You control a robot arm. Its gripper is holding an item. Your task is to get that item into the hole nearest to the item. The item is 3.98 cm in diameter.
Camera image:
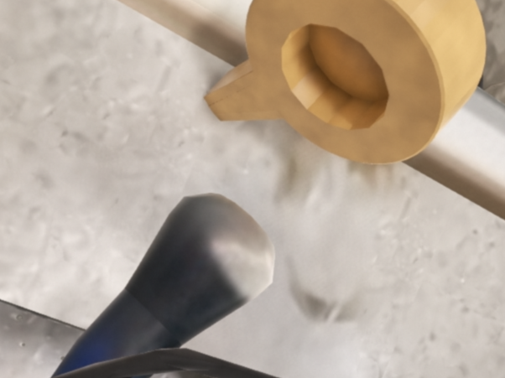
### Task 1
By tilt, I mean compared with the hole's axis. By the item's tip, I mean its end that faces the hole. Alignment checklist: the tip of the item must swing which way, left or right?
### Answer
left
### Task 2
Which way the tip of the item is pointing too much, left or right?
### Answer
It points too much to the right.
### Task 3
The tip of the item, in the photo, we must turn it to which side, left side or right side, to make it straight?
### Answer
left
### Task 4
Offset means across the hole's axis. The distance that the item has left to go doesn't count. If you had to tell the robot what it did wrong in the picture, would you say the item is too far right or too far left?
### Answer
I'd say it's too far right.
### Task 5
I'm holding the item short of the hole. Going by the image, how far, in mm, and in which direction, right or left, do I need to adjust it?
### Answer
10.5 mm, left
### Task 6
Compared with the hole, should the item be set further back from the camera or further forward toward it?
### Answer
Further forward
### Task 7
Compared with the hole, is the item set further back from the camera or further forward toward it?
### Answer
Further back
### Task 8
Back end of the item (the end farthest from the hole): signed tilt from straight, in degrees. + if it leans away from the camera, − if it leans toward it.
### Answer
2°
